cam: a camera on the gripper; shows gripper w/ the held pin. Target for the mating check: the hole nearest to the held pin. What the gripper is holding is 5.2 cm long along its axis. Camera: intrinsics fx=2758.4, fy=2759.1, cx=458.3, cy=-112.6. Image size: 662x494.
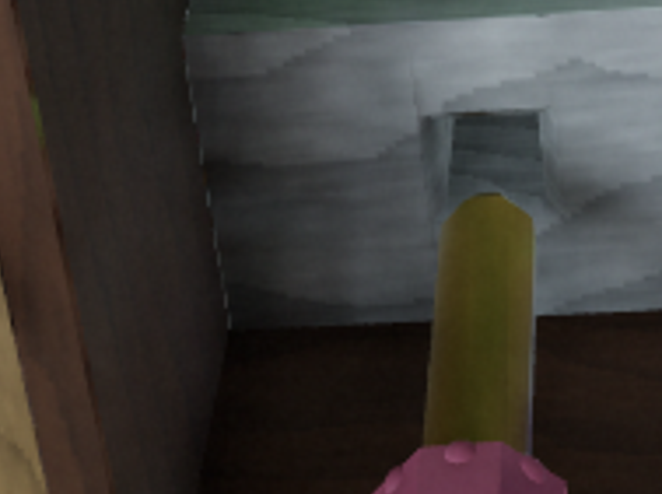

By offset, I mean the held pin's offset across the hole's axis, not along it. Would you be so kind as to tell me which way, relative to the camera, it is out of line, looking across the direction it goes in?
Toward the camera
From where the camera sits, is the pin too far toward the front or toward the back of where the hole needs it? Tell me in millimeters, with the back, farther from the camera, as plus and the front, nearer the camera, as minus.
-2.3 mm
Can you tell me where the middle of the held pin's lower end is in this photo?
x=490, y=210
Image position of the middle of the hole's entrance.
x=491, y=167
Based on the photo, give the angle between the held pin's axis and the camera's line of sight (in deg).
36°
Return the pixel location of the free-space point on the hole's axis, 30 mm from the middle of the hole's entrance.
x=471, y=455
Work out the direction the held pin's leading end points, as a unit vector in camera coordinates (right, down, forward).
[0.04, -0.49, 0.87]
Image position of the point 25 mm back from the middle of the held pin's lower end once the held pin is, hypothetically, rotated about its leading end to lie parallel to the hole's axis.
x=473, y=461
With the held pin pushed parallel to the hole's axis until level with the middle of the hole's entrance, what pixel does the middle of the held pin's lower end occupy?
x=495, y=139
